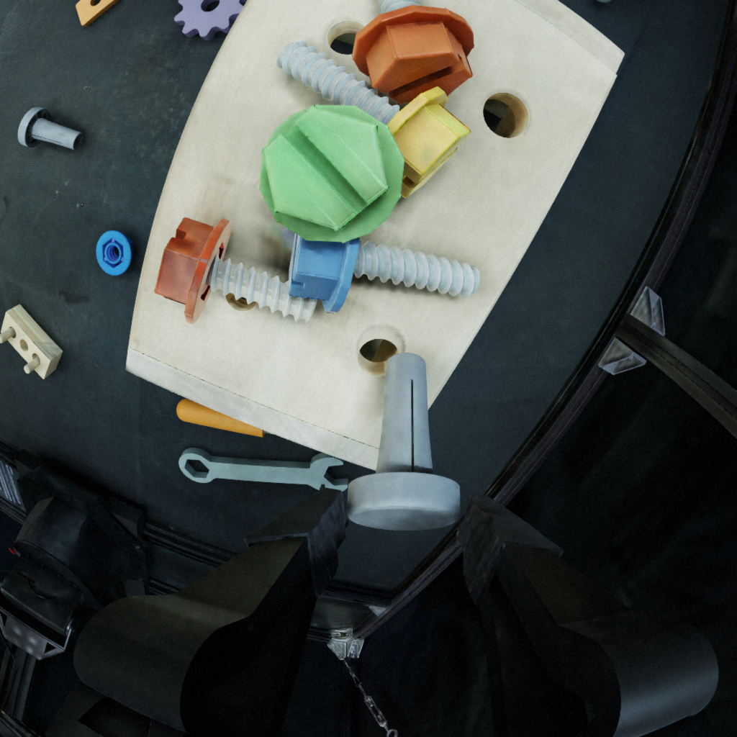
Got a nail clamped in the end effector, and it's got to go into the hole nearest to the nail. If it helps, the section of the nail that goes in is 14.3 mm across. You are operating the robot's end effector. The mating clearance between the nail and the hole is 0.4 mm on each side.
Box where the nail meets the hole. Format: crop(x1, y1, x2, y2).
crop(330, 290, 540, 500)
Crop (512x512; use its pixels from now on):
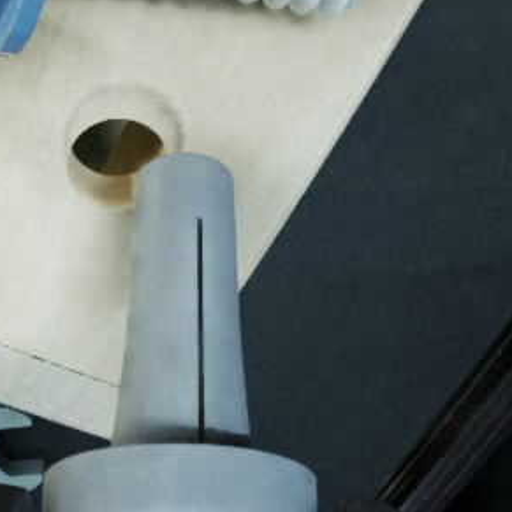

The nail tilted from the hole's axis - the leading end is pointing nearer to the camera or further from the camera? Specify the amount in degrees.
Nearer, 26.4°
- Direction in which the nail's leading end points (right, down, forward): [0.06, -0.82, 0.57]

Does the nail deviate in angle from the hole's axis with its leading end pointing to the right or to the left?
Right

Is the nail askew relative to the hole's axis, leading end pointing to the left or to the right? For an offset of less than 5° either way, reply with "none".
Right
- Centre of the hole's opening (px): (118, 165)
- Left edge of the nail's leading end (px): (136, 182)
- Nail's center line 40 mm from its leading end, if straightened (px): (220, 351)
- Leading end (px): (184, 180)
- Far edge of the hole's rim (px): (125, 209)
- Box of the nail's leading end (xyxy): [135, 150, 233, 207]
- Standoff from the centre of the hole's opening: 7.0 mm
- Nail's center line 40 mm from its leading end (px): (181, 445)
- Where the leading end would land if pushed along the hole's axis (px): (180, 159)
